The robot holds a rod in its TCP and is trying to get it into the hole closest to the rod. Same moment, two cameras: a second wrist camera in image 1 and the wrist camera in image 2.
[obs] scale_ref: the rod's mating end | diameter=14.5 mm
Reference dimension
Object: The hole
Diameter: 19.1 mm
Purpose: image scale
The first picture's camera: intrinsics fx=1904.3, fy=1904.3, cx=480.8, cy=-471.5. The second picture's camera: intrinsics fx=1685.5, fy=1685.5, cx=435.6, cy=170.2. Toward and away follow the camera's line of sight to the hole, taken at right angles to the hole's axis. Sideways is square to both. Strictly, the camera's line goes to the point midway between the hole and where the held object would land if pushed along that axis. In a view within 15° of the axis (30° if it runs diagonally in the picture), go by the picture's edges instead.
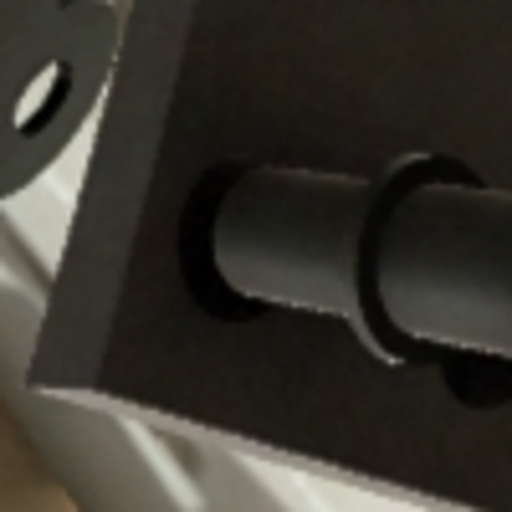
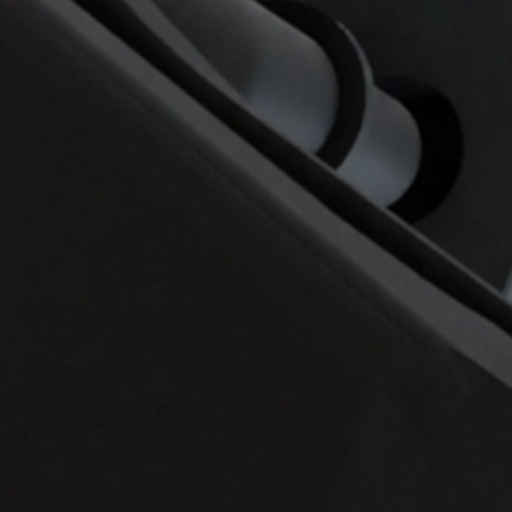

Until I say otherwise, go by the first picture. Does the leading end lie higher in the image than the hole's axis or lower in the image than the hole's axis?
higher
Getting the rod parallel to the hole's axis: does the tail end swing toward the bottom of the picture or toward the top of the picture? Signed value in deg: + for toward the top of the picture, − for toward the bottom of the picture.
+7
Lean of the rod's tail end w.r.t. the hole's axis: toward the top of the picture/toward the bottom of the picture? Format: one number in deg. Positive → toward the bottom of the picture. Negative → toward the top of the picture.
+7
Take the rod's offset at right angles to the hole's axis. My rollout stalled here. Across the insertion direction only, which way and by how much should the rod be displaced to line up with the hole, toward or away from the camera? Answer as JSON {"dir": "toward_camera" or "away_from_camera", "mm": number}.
{"dir": "away_from_camera", "mm": 1}
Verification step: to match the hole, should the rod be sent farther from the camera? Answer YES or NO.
YES
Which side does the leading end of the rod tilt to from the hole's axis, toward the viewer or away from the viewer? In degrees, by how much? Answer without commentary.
away, 2°
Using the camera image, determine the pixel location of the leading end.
[262, 230]
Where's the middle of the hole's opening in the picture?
[240, 237]
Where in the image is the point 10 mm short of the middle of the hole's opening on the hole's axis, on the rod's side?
[294, 236]
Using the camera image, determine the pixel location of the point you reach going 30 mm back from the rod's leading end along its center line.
[434, 259]
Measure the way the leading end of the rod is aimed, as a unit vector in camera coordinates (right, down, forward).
[-0.70, 0.15, 0.70]
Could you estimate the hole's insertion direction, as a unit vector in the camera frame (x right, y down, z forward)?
[-0.73, 0.25, 0.64]
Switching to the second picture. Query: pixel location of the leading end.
[362, 152]
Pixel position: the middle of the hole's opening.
[390, 151]
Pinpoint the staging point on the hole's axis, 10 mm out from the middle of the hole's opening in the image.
[354, 133]
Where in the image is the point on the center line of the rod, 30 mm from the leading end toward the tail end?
[264, 100]
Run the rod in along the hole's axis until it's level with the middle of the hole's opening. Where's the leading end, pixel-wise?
[382, 162]
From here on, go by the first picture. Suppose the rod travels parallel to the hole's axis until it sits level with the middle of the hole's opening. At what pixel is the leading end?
[231, 231]
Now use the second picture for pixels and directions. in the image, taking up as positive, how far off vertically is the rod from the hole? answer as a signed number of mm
-2 mm
